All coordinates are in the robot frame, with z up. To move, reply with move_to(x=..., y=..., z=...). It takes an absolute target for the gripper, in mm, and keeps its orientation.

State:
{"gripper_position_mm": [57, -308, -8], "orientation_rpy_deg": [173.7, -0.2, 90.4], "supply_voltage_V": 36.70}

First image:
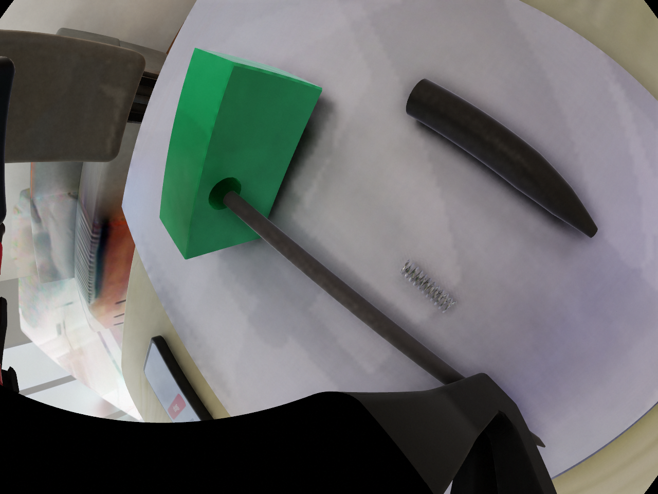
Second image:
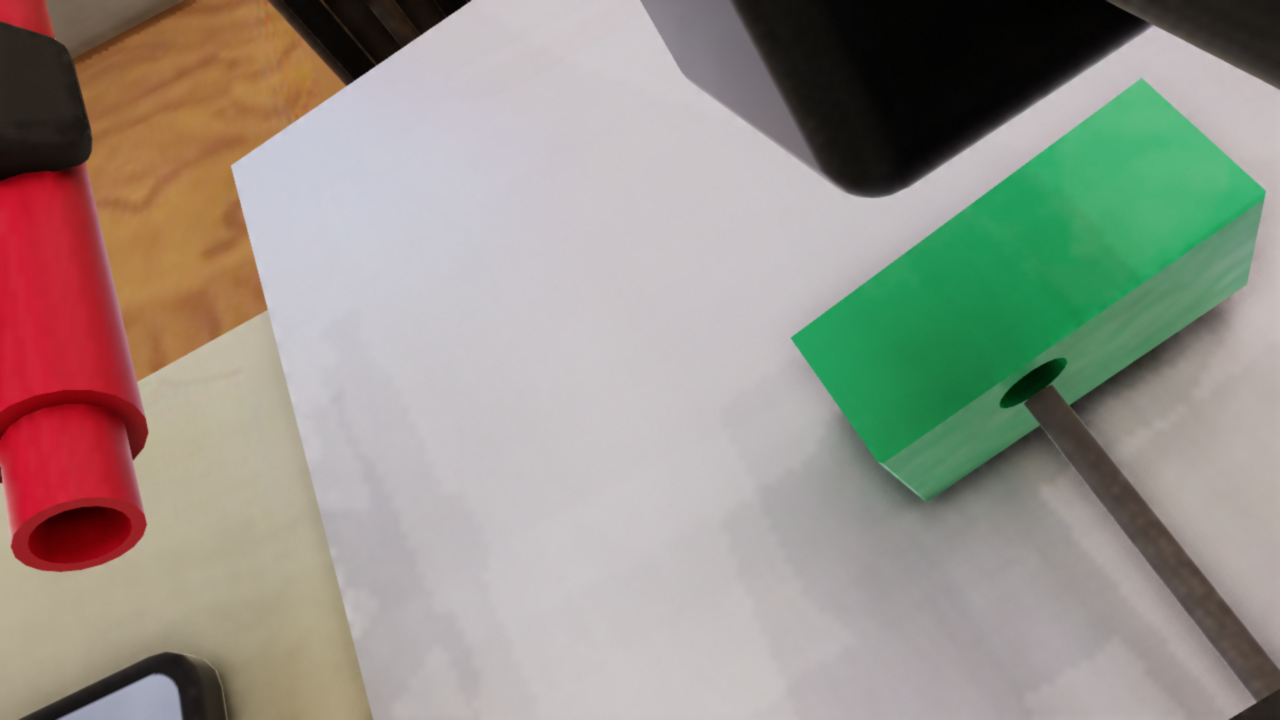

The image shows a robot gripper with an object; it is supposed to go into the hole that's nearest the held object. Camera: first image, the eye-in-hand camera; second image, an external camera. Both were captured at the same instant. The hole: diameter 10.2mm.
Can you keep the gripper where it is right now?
move_to(x=57, y=-308, z=-8)
